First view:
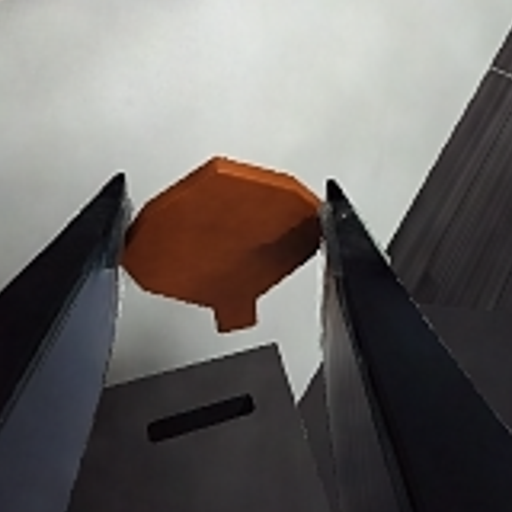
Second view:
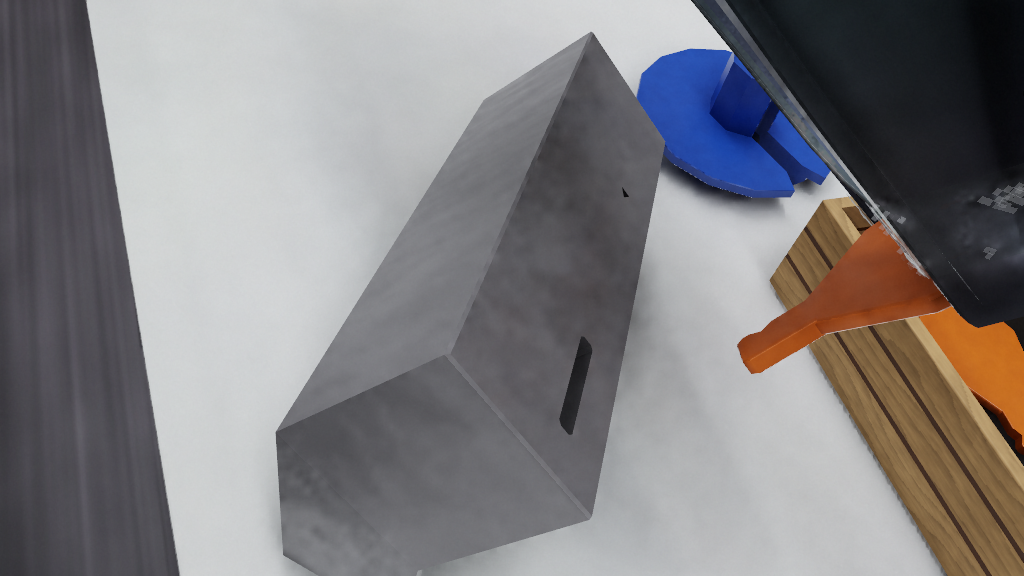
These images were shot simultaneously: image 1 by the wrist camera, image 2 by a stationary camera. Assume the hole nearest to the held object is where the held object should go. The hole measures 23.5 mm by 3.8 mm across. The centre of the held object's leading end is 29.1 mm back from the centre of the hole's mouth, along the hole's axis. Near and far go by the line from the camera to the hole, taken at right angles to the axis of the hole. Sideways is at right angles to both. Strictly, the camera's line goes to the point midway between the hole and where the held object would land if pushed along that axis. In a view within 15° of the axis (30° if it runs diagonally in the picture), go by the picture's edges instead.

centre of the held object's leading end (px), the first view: [236, 322]
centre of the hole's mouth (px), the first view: [202, 417]
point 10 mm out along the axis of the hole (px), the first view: [210, 397]
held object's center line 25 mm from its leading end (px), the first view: [229, 267]
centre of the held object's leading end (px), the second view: [743, 359]
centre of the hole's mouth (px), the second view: [576, 382]
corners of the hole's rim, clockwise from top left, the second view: [581, 333], [593, 348], [571, 437], [558, 422]
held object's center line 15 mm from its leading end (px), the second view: [829, 308]
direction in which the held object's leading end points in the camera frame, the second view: [-0.79, 0.54, 0.29]
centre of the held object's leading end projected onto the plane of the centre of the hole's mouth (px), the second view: [590, 416]
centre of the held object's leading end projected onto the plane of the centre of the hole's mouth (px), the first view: [211, 386]
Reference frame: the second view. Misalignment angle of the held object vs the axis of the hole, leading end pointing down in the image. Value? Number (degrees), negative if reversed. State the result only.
+10
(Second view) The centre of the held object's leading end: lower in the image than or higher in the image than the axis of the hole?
lower
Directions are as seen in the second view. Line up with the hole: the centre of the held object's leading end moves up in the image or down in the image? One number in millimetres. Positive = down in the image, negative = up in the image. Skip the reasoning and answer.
-6
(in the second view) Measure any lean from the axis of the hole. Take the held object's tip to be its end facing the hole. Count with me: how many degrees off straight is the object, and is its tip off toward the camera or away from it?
12 degrees, toward the camera.
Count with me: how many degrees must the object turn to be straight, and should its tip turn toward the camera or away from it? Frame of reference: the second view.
12 degrees, away from the camera.
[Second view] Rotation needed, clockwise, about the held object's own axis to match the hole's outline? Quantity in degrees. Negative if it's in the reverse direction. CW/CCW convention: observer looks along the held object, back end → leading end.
-7
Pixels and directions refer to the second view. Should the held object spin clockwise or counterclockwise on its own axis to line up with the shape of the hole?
counterclockwise
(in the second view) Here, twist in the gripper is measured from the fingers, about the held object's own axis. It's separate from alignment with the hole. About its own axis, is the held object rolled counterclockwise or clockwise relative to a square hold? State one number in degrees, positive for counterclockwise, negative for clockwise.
+12
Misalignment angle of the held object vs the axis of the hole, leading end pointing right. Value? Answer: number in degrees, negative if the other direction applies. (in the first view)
+10
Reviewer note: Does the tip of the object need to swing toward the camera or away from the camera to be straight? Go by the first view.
The tip needs to swing 12° toward the camera.
